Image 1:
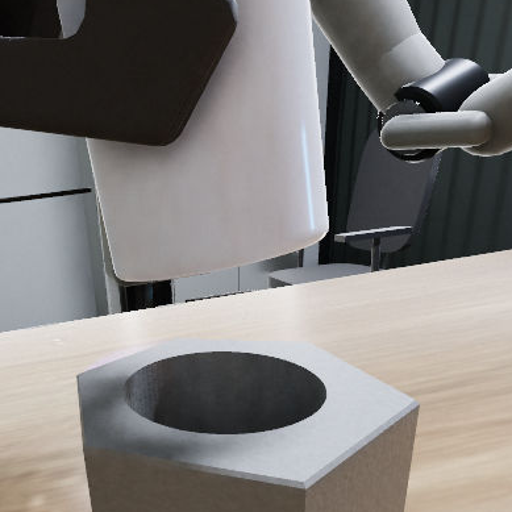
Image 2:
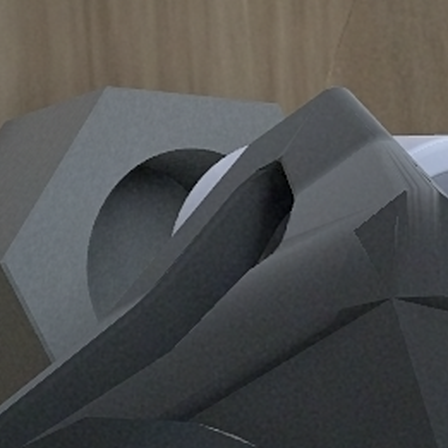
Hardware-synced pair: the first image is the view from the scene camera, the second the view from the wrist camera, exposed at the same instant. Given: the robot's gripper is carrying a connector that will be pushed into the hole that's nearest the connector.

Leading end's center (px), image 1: [214, 259]
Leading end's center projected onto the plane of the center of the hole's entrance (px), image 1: [217, 384]
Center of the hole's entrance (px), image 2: [196, 264]
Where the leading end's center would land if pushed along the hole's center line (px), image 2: [197, 264]
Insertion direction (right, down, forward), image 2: [-0.57, 0.13, 0.81]
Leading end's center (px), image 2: [279, 261]

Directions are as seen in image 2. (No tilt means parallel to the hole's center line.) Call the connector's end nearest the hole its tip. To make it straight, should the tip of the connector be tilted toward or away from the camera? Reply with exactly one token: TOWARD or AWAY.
TOWARD
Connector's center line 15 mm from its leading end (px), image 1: [199, 164]
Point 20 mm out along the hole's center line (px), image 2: [266, 262]

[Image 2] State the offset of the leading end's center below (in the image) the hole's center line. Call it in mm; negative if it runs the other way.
0.0
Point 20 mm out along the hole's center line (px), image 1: [214, 276]
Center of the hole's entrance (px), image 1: [217, 384]

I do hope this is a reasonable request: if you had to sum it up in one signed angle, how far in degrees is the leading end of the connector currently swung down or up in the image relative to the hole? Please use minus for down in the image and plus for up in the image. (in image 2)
+6°

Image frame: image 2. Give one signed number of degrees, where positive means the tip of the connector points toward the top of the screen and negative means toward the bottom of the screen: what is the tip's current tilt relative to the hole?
6
